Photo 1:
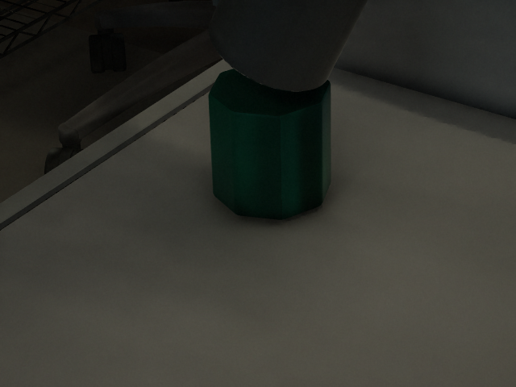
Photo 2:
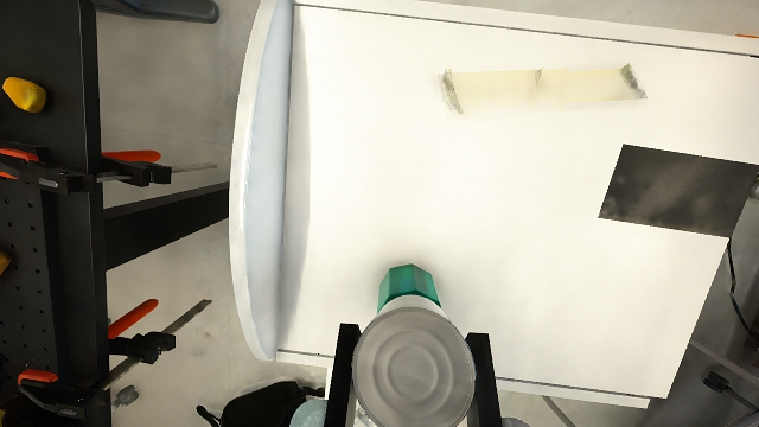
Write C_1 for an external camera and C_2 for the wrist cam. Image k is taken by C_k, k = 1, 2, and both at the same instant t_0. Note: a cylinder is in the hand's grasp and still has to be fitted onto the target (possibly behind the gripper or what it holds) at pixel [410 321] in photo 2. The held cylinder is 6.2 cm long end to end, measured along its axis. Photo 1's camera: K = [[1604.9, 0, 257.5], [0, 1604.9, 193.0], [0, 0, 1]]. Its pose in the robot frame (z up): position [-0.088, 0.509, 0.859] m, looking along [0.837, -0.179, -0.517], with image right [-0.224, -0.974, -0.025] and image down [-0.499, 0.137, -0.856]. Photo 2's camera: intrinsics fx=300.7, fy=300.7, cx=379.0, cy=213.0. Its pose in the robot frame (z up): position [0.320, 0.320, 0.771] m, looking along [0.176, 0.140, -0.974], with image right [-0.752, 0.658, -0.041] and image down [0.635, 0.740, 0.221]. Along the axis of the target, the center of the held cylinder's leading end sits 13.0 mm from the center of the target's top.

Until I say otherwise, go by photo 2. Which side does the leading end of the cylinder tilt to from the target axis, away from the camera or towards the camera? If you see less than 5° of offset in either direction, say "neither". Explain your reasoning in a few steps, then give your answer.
Leading end at (411, 335)
50 mm back along its center line: (412, 362)
If it were straight, that would be at (420, 415)
The difference has a component of 44.6 px towards the camera
At about 2.2 px/mm, that's 44.6 / 2.2 = 20.3 mm
Its back end leans asin(20.3 / 50) = 24° that way, so its leading end points away from the camera
So: Away
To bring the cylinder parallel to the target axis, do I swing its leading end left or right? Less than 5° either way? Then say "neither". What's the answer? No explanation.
neither
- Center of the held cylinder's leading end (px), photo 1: (268, 50)
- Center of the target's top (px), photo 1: (269, 86)
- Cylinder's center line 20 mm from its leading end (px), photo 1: (291, 2)
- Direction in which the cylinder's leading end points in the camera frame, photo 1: [-0.36, 0.72, 0.59]
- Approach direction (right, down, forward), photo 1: [0.03, 0.86, 0.52]
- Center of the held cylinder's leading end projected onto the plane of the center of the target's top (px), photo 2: (410, 321)
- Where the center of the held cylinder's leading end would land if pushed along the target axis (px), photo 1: (269, 86)
